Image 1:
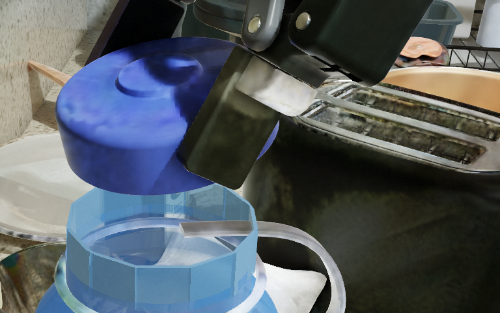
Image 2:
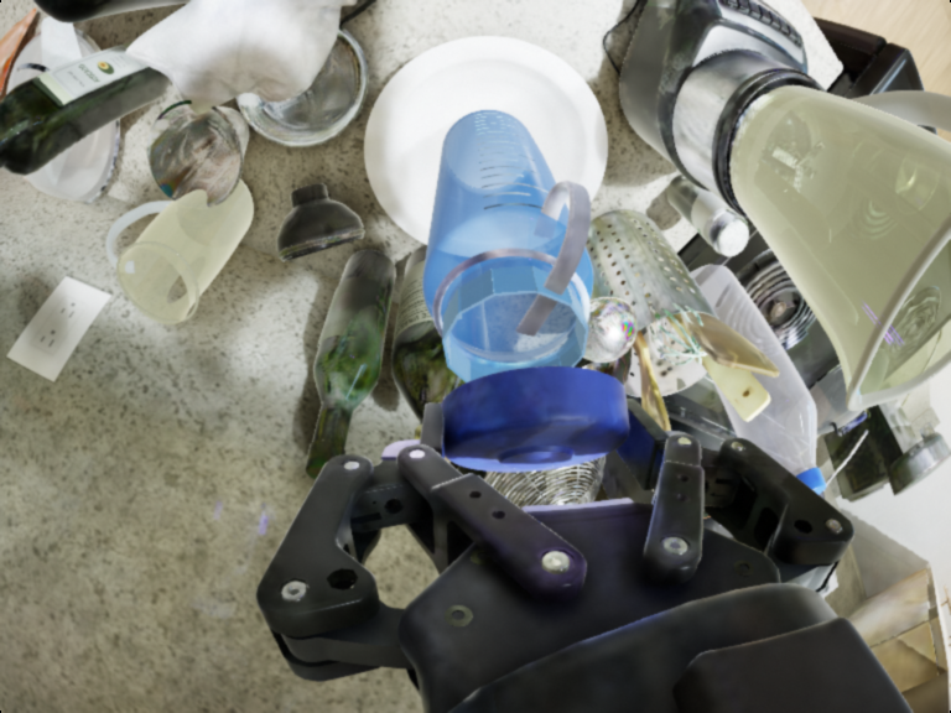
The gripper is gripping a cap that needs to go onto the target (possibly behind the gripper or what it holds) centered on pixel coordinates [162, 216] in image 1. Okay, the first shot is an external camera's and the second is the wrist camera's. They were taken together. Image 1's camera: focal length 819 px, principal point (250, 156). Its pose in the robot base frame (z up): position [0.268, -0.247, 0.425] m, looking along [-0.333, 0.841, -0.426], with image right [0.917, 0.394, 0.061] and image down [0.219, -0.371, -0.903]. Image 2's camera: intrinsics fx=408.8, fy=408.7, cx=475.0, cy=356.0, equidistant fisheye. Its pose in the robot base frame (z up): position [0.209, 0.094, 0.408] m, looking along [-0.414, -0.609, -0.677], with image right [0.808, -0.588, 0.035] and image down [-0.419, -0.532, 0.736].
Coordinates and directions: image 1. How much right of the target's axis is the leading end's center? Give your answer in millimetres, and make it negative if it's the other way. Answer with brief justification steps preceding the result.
Leading end at (174, 134), target at (162, 216)
Gap along the axis ≈ 32.5 mm
Pushed straight on, it lands at (172, 220)
Its miss has a component of 9.3 px right
Scale that way ≈ 2.89 px/mm
Offset = 9.3 / 2.89 = 3.2 mm
Final answer: 3.2
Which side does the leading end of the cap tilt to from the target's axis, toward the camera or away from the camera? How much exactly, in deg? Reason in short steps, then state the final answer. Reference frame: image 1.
Leading end at (174, 134)
20 mm back along its center line: (160, 80)
If it were straight, that would be at (175, 77)
The difference has a component of 2.2 px toward the camera
At about 1.09 px/mm, that's 2.2 / 1.09 = 2.0 mm
Its back end leans asin(2.0 / 20) = 6° that way, so its leading end points away from the camera
Final answer: away, 6 deg
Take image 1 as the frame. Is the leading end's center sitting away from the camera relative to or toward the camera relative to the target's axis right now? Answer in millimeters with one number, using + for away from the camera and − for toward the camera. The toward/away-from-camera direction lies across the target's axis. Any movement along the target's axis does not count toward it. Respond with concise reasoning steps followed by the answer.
Image 1: leading end at (174, 134), target at (162, 216)
Image 2: leading end at (534, 404), target at (516, 348)
Let g be the gap along the axis, d the offset away from image 1's camera, and s the offset to the right in image 1
s ≈ 3.2 mm
In image 1 it looks 26.9 mm out along the axis: 0.87 g + 0.49 d = 26.9
In image 2 it looks 23.0 mm out along the axis: 0.73 g - 0.4 d - 0.56 s = 23.0
Solving: g = 32.5 mm, d = -2.7 mm
Final answer: -2.7
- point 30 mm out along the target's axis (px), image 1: (164, 137)
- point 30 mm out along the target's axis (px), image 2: (523, 402)
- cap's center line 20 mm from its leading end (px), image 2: (538, 453)
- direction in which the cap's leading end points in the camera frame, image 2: [-0.02, -0.88, 0.47]
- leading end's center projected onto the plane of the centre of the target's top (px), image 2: (524, 345)
